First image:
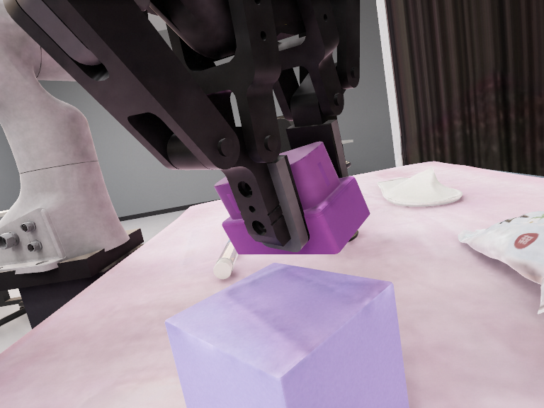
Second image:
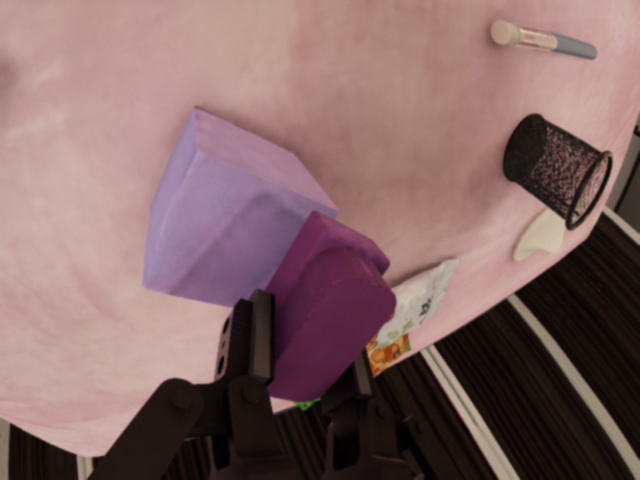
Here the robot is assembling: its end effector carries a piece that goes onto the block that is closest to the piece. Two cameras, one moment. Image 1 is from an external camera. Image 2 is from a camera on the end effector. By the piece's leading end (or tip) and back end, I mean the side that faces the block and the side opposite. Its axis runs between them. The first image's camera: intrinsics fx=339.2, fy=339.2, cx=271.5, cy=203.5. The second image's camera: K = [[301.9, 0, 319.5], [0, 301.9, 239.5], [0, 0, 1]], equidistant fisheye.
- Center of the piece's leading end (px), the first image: (298, 235)
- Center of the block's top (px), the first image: (276, 300)
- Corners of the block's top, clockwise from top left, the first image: (162, 320), (273, 261), (393, 280), (282, 381)
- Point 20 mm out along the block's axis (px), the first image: (267, 255)
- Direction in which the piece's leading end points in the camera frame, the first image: [0.44, 0.86, 0.27]
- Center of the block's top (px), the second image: (237, 252)
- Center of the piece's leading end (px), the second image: (305, 288)
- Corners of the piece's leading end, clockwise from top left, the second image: (312, 208), (375, 240), (299, 347), (241, 329)
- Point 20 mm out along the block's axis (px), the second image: (247, 285)
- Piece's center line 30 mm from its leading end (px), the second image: (320, 337)
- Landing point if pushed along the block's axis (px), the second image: (290, 257)
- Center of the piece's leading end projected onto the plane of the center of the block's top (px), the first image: (305, 275)

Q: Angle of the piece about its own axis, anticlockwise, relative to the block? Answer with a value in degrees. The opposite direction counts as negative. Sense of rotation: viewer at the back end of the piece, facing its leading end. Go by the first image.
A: 1

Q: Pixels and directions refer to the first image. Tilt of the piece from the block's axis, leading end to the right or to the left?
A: Right

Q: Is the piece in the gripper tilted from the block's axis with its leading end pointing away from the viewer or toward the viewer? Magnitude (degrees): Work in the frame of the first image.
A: Away, 7 degrees

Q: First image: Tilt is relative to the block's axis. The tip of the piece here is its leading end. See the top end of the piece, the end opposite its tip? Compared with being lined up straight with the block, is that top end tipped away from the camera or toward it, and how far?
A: Toward the camera, 7 degrees.

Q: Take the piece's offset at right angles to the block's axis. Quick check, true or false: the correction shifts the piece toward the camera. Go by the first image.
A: True
